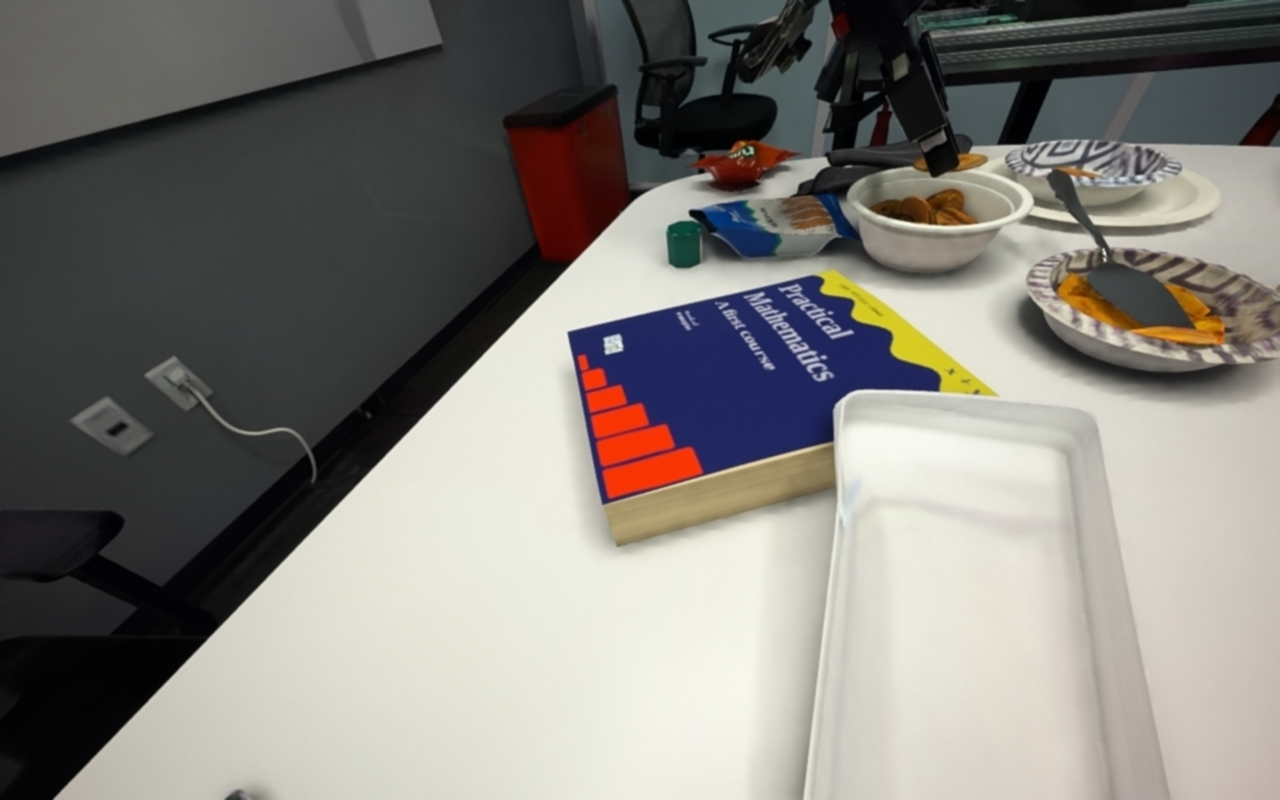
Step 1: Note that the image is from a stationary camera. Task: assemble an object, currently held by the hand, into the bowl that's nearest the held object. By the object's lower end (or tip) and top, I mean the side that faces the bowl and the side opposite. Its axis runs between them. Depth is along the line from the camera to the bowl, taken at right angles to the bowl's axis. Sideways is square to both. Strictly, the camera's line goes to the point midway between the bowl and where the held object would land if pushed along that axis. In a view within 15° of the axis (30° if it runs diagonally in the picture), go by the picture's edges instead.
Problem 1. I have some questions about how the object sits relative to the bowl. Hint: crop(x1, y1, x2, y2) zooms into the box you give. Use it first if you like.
crop(810, 30, 1110, 330)
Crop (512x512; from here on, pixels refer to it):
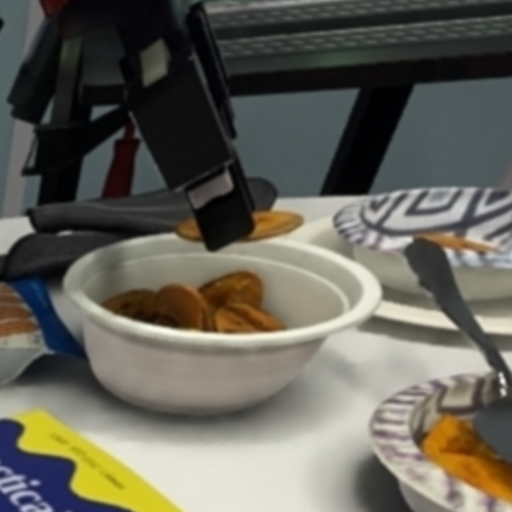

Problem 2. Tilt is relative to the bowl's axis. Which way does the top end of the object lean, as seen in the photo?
Left

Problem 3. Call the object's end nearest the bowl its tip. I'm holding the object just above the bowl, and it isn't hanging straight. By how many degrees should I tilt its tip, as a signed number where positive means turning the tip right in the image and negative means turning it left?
-6°

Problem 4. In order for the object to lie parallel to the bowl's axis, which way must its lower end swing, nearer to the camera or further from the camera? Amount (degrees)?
Nearer, 6 degrees

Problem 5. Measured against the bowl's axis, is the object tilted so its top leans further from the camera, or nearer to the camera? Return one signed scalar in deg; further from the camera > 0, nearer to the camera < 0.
-6

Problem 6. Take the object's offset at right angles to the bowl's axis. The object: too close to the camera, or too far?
Too close

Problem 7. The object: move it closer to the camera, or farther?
Farther
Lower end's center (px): (235, 231)
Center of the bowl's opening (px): (213, 279)
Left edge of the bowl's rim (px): (80, 270)
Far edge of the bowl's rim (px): (227, 236)
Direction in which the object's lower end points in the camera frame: [0.26, 0.68, 0.69]
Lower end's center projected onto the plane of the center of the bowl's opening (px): (217, 286)
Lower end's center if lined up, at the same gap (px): (230, 225)
